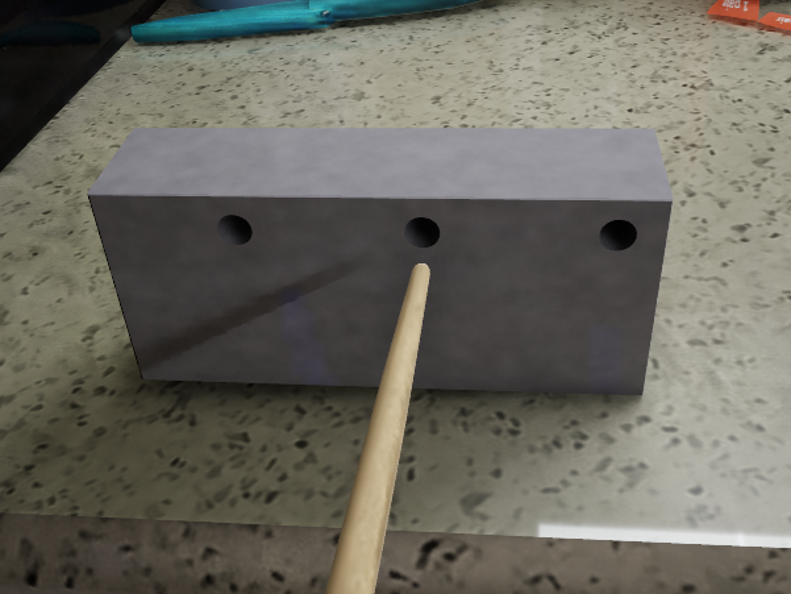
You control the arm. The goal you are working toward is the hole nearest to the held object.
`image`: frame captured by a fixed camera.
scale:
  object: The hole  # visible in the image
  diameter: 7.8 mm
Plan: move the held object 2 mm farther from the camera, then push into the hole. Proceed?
No. Tilt the held object's tail end 2° right and 4° farther from the camera, pivoting on its leading end. Then make that move, and guide it straight in.
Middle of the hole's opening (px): [422, 232]
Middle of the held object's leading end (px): [422, 267]
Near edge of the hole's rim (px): [424, 217]
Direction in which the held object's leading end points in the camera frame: [0.13, -0.54, 0.83]
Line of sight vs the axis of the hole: 33°
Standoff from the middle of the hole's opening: 16 mm
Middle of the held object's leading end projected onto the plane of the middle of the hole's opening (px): [428, 225]
